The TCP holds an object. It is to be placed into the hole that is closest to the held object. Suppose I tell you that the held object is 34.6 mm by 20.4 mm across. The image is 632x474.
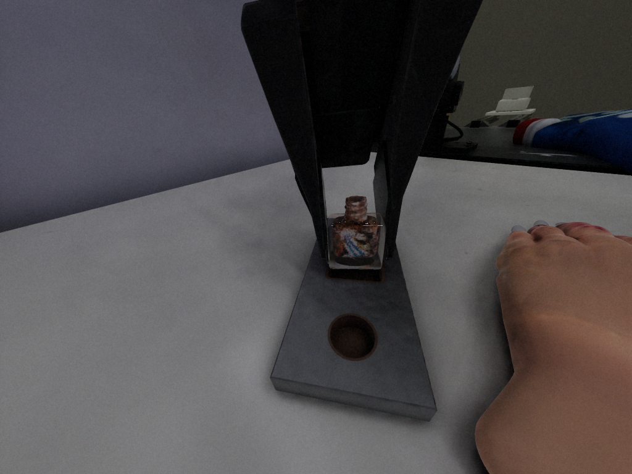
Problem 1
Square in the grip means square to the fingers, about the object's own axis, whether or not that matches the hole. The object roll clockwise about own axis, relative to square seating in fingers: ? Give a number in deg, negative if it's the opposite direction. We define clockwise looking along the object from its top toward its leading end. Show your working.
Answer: Across its leading end, its midline runs from (329, 260) to (379, 261)
Square in the fingers, that would run from (329, 261) to (379, 260)
So it's rolled about 2° clockwise
Final answer: +2
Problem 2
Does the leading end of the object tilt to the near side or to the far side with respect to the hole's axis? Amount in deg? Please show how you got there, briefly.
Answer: If it were straight, the object would be seen about 50° from end-on
It's seen about 52° from end-on
Its top leans 52 - 50 = 2° to the far side, so its leading end points to the near side
Final answer: Near side, 2°
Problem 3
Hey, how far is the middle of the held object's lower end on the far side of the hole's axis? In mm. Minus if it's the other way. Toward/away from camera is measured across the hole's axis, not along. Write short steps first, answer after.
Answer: Leading end at (354, 260), hole at (354, 268)
Gap along the axis ≈ 8.3 mm
Pushed straight in, it lands at (353, 269)
Its miss has a component of 1.6 px to the near side
Scale that way ≈ 0.94 px/mm
Offset = 1.6 / 0.94 = 1.7 mm
Final answer: -1.7
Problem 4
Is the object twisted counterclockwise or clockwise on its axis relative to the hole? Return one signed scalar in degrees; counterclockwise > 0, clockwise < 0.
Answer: +5
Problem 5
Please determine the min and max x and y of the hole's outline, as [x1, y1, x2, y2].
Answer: [327, 256, 382, 281]
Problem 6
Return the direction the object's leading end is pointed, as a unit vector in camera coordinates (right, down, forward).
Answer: [0.08, 0.85, 0.52]
